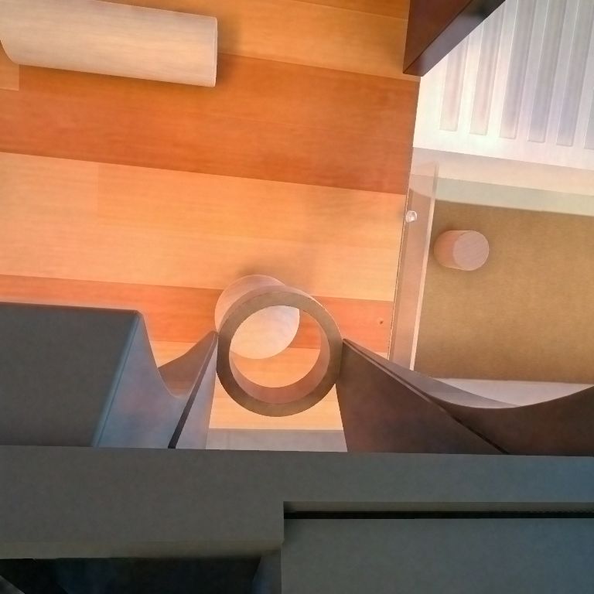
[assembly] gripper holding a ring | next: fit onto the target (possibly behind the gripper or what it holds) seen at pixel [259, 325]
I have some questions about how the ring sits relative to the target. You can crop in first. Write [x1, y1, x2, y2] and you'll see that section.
[180, 220, 360, 400]
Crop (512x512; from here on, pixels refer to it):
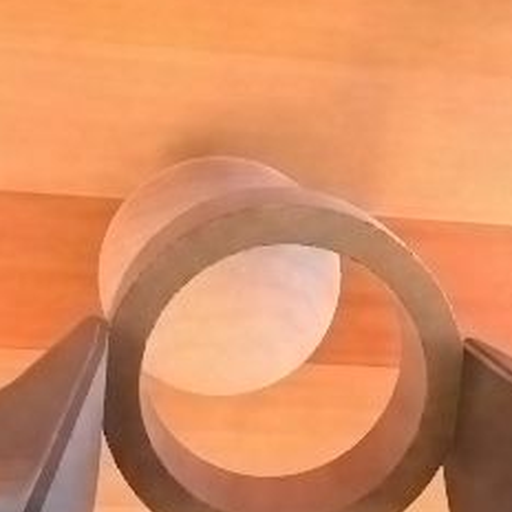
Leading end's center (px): (273, 351)
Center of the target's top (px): (227, 299)
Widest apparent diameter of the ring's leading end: 336 px
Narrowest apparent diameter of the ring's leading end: 321 px
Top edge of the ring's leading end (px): (271, 185)
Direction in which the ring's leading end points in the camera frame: [-0.13, -0.15, 0.98]
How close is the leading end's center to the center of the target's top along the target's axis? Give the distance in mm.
Hard to tell from nearly end-on: about 30 to 51 mm. A side view would help.
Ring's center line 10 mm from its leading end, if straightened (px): (281, 373)
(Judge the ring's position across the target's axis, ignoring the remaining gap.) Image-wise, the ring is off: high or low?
High
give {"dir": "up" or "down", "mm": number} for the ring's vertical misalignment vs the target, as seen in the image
{"dir": "up", "mm": 2.6}
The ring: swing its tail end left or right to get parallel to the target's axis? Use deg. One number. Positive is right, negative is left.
1
